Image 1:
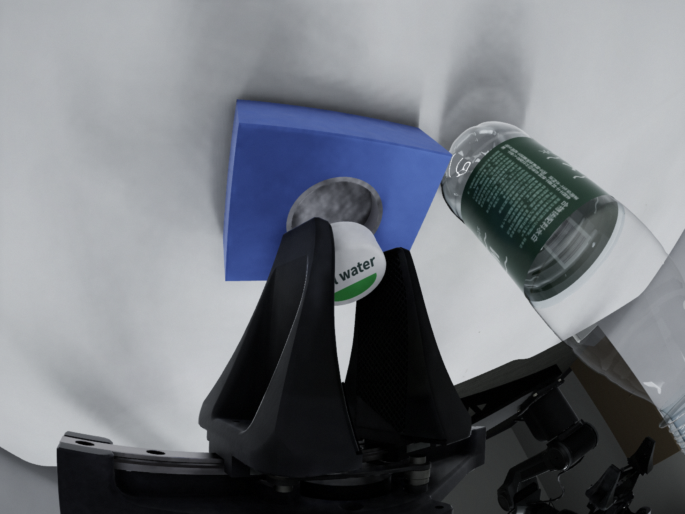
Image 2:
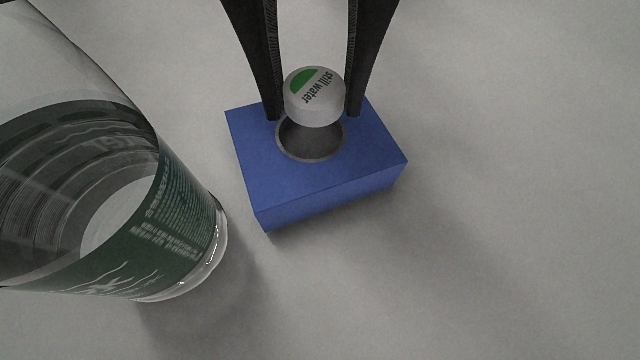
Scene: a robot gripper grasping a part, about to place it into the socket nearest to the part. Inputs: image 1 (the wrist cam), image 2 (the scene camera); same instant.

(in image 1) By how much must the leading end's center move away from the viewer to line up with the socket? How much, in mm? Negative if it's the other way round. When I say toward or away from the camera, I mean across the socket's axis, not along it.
-1.6
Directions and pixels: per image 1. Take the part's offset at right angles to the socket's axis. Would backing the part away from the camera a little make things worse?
Yes
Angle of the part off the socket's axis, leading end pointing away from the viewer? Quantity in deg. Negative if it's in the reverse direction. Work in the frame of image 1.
0
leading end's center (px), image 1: (336, 255)
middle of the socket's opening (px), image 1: (336, 221)
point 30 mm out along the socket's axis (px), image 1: (360, 271)
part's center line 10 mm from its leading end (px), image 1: (344, 273)
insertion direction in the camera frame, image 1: [-0.29, -0.65, 0.70]
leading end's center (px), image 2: (314, 104)
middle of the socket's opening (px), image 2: (310, 132)
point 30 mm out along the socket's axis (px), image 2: (310, 91)
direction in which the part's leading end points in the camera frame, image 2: [-0.03, 0.47, 0.88]
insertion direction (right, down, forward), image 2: [-0.03, 0.47, 0.88]
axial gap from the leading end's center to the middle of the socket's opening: 16.7 mm
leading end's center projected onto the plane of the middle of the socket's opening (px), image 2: (313, 125)
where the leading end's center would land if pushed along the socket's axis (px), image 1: (325, 229)
